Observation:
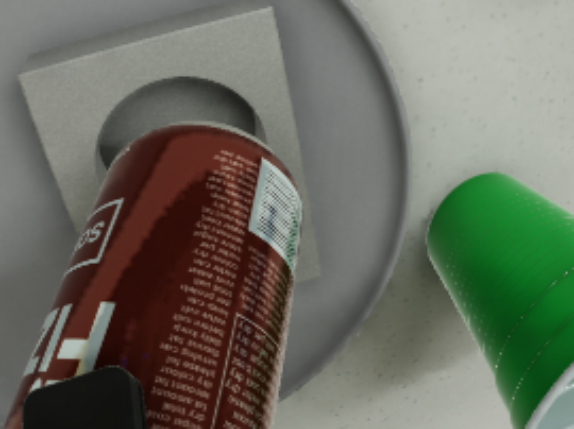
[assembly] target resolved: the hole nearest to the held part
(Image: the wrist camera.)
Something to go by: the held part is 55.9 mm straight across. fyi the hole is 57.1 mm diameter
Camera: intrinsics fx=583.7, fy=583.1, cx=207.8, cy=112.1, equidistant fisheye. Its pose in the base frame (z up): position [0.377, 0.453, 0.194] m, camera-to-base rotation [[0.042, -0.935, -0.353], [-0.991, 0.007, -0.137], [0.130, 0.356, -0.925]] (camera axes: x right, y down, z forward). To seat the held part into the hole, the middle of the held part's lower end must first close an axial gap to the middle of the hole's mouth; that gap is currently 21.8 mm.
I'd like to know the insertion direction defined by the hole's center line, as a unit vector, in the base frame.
[0.00, 0.00, -1.00]
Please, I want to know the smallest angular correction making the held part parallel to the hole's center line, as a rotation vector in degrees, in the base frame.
[18, 22, 0]
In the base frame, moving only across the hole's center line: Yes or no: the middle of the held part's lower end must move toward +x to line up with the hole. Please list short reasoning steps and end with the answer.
Move to the right ≈ -7.4 mm, along [0.25, -0.97, 0.00]
Move further from the camera ≈ 3.2 mm, along [-0.97, -0.25, 0.00]
x: -7.4 × 0.25 + 3.2 × -0.97 = -5.0 mm
=> no
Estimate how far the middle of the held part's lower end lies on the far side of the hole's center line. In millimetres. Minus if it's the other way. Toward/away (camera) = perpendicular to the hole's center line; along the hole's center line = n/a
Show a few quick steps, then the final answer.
Leading end at (211, 176), hole at (182, 160)
Gap along the axis ≈ 21.8 mm
Pushed straight in, it lands at (202, 145)
Its miss has a component of 9.0 px nearer to the camera
Scale that way ≈ 2.77 px/mm
Offset = 9.0 / 2.77 = 3.2 mm
=> -3.2
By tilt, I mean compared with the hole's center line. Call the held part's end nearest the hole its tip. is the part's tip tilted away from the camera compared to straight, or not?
no
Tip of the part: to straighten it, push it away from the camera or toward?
Away
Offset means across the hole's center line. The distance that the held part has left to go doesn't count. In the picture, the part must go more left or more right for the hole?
More left
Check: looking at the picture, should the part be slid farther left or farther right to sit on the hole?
Farther left
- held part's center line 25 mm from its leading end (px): (192, 245)
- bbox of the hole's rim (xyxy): [94, 76, 267, 233]
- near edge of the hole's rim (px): (161, 79)
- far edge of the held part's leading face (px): (230, 225)
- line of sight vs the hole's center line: 26 degrees
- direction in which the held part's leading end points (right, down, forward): [0.20, -0.66, 0.73]
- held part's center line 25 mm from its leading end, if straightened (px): (224, 221)
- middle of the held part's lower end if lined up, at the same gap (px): (188, 192)
